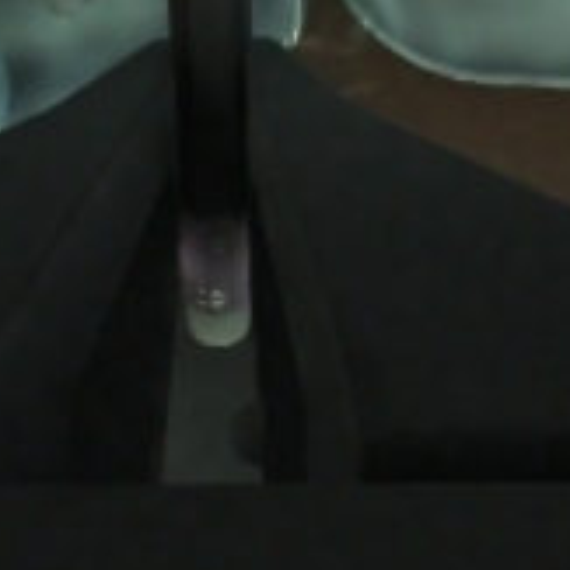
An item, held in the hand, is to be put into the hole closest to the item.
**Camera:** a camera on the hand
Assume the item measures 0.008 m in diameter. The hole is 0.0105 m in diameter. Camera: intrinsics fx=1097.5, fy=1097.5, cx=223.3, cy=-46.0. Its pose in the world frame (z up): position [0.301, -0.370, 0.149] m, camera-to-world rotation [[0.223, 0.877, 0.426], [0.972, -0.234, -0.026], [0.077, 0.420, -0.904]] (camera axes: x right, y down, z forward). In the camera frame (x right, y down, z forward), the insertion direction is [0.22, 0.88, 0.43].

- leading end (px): x=219, y=326
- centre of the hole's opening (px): x=270, y=429
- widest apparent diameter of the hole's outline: 87 px
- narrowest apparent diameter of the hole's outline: 70 px
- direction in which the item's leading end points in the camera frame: [0.02, 0.89, 0.45]
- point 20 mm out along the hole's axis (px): x=234, y=307
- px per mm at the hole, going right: 8.3
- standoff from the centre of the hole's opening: 19.9 mm
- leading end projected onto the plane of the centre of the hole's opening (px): x=256, y=448

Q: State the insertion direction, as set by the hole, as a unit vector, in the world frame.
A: [1.00, 0.00, 0.00]

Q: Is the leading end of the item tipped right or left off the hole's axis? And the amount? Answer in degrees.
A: 11 degrees left

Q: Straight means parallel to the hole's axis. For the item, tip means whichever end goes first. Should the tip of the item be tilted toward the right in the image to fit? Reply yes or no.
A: yes

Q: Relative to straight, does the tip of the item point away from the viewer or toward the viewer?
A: away

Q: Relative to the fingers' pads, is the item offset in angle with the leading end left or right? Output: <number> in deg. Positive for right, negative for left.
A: 0

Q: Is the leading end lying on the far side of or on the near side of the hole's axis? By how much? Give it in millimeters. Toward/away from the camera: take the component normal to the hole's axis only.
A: 2.1 mm to the near side

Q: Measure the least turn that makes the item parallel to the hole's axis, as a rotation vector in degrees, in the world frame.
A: [0, -2, 12]

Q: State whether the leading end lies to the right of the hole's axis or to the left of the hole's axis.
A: left

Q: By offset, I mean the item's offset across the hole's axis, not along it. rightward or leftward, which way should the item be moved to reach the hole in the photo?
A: rightward
